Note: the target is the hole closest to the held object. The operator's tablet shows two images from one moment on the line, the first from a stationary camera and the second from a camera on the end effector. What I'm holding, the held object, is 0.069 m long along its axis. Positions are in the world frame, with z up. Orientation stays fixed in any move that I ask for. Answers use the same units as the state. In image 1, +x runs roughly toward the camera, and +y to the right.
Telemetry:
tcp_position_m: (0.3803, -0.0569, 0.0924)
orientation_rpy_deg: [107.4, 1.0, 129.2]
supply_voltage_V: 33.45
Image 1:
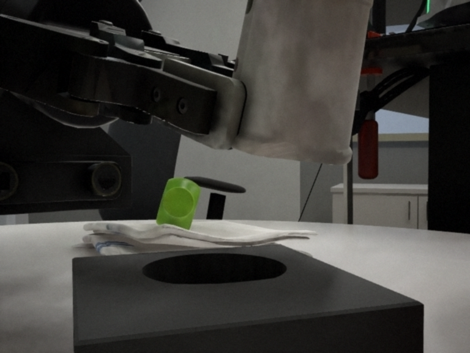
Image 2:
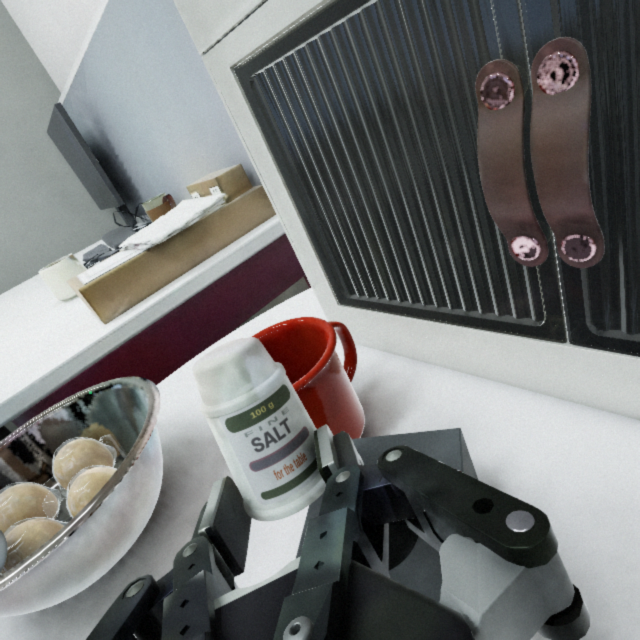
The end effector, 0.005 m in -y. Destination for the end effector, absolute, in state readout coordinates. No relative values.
(0.3803, -0.0619, 0.0924)
